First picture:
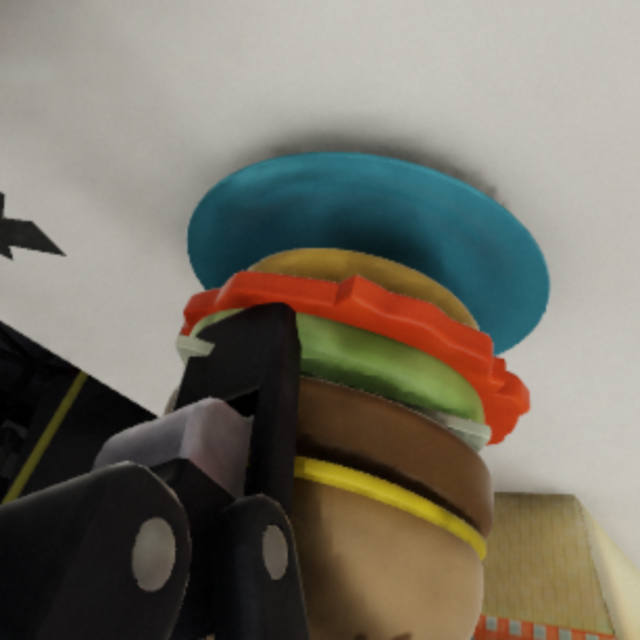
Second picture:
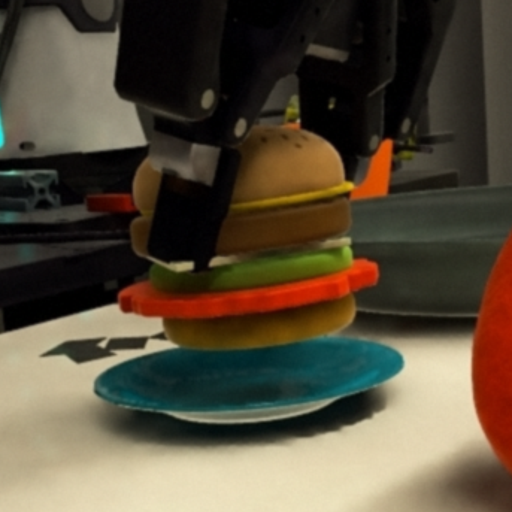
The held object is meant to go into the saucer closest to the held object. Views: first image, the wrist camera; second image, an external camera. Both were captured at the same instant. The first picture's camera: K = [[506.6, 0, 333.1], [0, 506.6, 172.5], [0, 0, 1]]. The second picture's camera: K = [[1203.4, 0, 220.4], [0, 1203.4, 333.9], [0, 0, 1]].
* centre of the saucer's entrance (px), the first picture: (360, 290)
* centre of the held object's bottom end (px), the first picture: (355, 315)
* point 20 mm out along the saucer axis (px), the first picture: (348, 359)
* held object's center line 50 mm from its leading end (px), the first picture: (306, 554)
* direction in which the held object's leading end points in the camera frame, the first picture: [0.21, -0.70, 0.69]
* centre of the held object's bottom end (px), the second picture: (260, 333)
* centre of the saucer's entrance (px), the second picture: (247, 368)
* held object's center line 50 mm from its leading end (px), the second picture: (244, 176)
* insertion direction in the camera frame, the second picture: [0.08, 0.98, 0.19]
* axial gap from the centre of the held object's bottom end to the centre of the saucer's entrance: 11 mm
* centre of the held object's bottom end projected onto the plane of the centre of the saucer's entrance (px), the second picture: (262, 366)
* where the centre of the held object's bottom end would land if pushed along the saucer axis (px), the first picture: (361, 279)
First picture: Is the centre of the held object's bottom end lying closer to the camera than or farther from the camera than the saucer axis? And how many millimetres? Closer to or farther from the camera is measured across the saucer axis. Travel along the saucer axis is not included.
closer, 5 mm
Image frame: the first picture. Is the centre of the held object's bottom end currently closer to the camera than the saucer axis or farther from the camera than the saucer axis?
closer
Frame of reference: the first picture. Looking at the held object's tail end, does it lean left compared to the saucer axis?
yes
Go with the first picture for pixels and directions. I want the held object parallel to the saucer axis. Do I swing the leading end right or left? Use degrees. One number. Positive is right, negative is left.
-2
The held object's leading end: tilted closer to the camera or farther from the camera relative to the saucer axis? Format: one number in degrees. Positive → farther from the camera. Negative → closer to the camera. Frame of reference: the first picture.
-1
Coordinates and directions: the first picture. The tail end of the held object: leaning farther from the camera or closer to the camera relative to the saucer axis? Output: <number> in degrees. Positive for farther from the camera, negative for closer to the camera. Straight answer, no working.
1
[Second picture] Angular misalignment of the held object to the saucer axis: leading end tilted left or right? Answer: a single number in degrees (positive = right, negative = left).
1
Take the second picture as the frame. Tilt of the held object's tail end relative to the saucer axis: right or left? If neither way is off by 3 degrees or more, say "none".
none
